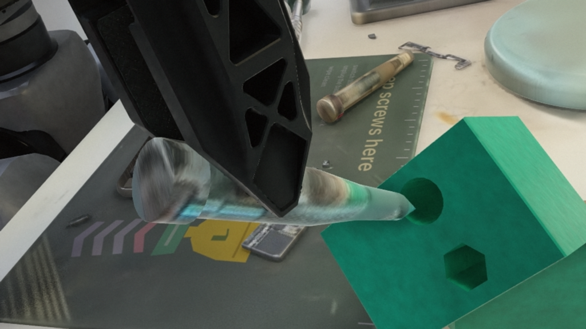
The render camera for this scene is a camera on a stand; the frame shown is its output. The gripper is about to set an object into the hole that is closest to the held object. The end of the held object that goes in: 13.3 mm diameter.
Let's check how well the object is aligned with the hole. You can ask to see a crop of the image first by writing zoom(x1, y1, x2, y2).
zoom(330, 140, 490, 300)
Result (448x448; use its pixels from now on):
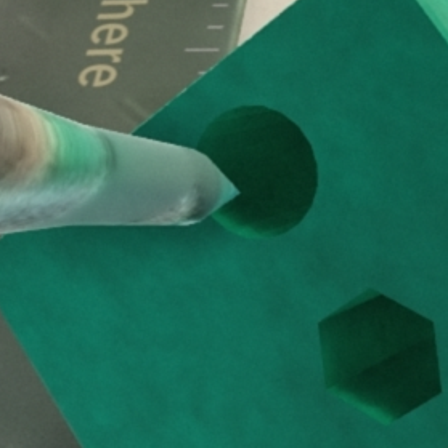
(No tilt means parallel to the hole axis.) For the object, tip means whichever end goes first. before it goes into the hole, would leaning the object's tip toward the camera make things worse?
yes
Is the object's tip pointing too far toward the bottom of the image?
Yes
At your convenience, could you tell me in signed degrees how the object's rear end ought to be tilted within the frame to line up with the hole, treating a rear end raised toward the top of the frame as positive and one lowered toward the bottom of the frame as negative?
-13.1°
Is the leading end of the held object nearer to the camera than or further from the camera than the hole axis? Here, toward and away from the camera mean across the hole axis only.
further
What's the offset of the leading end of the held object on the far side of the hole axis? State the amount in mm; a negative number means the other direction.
1
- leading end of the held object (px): [240, 192]
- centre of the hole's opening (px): [254, 172]
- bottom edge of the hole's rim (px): [273, 237]
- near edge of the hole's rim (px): [315, 155]
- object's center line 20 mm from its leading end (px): [118, 179]
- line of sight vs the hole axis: 26.9 deg
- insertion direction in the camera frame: [0.61, -0.07, 0.79]
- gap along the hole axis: 3 mm
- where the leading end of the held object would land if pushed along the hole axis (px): [252, 189]
